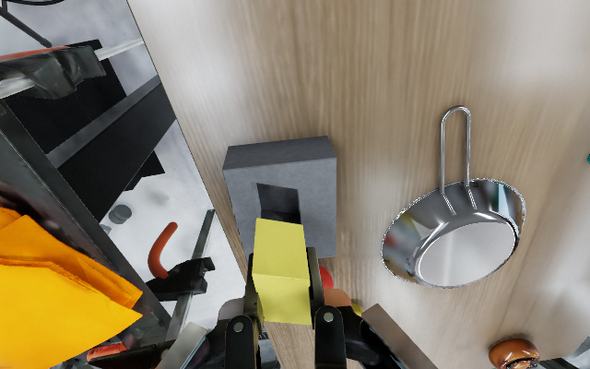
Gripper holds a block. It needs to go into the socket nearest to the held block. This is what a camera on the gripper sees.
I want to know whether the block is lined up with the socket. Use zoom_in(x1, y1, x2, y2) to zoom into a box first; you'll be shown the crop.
zoom_in(150, 130, 360, 340)
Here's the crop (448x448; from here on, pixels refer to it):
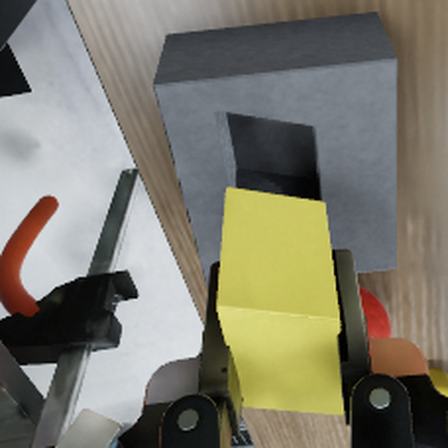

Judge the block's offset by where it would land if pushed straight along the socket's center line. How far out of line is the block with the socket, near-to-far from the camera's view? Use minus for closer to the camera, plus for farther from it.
+8.1 mm

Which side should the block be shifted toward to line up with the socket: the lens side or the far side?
the lens side

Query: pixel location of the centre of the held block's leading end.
(283, 243)

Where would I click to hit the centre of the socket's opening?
(273, 171)

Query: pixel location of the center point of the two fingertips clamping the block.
(284, 278)

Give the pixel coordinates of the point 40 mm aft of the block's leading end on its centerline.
(288, 366)

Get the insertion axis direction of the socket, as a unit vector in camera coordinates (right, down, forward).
[-0.08, -0.56, 0.83]

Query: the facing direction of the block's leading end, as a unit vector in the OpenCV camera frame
[-0.06, -0.55, 0.83]

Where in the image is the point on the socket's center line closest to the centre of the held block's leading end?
(275, 223)

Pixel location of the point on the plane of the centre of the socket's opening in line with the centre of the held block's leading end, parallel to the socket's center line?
(280, 190)
